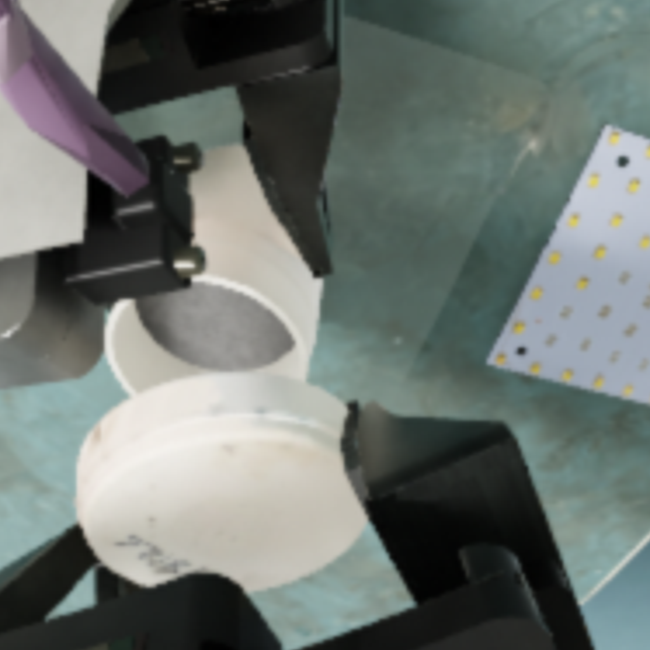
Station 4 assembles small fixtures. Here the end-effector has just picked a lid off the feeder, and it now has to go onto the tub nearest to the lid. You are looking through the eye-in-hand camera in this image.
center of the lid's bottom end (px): [222, 468]
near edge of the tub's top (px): [222, 278]
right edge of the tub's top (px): [305, 384]
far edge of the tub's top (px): [188, 426]
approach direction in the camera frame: [0.11, -0.55, 0.83]
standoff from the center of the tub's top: 39.4 mm
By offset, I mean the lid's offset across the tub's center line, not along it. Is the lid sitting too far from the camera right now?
No
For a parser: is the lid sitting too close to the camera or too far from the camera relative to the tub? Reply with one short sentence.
It is too close to the camera.
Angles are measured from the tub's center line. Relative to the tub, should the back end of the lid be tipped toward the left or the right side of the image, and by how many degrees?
Toward the left side, 16 degrees
